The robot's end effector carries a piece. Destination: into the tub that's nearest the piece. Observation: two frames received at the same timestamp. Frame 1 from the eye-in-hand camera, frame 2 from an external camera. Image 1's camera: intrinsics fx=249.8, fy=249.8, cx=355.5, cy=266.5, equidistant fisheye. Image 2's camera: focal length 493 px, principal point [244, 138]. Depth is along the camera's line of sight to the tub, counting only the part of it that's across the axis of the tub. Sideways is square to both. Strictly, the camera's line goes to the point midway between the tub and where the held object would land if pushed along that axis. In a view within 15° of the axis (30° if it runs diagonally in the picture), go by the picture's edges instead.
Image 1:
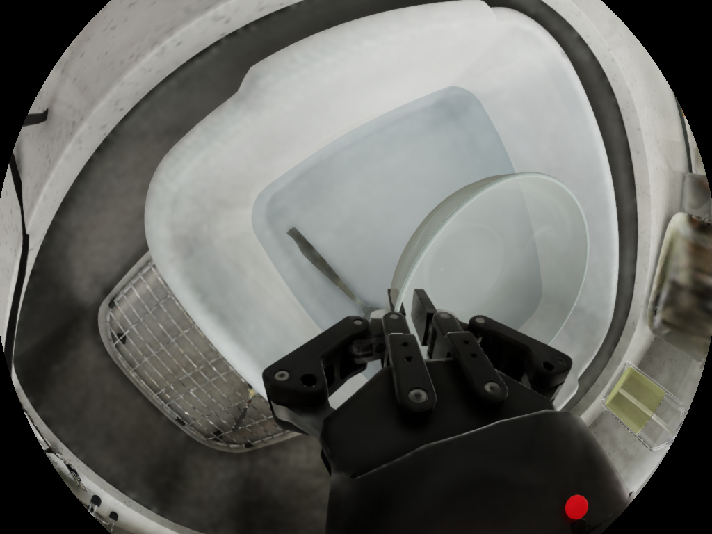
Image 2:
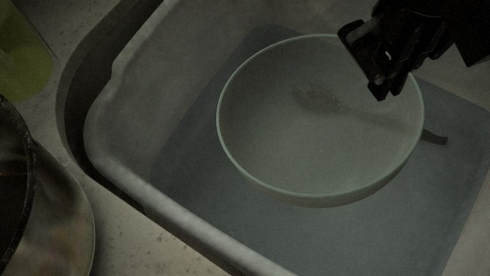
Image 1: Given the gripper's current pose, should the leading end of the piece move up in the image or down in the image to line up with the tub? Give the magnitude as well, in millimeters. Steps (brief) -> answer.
Leading end at [469, 269], tub at [447, 272]
Gap along the axis ≈ 25.1 mm
Pushed straight in, it lands at [455, 261]
Its miss has a component of 12.7 px up in the image
Scale that way ≈ 1.01 px/mm
Offset = 12.7 / 1.01 = 12.6 mm
Answer: Down, 12.6 mm

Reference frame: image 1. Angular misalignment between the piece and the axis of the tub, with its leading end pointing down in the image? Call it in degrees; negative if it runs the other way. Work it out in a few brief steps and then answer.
Leading end at [469, 269]
50 mm back along its center line: [502, 297]
If it were straight, that would be at [504, 289]
The difference has a component of 8.4 px down in the image
At about 1.34 px/mm, that's 8.4 / 1.34 = 6.3 mm
Its back end leans asin(6.3 / 50) = 7° that way, so its leading end points up in the image
Answer: -7
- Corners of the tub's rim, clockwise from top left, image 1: [225, 213], [473, 72], [553, 304], [402, 419]
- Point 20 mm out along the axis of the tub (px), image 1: [458, 278]
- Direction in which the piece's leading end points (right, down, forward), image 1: [-0.14, -0.41, 0.90]
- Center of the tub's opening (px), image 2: [320, 147]
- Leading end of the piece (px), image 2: [319, 147]
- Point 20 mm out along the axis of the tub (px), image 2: [320, 138]
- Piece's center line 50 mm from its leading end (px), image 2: [317, 117]
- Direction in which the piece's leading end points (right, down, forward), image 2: [0.15, 0.57, 0.80]
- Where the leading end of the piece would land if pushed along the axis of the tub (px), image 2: [318, 158]

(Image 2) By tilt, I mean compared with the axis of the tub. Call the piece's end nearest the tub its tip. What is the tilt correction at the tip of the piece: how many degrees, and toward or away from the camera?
7° away from the camera

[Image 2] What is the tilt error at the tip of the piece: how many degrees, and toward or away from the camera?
7° toward the camera
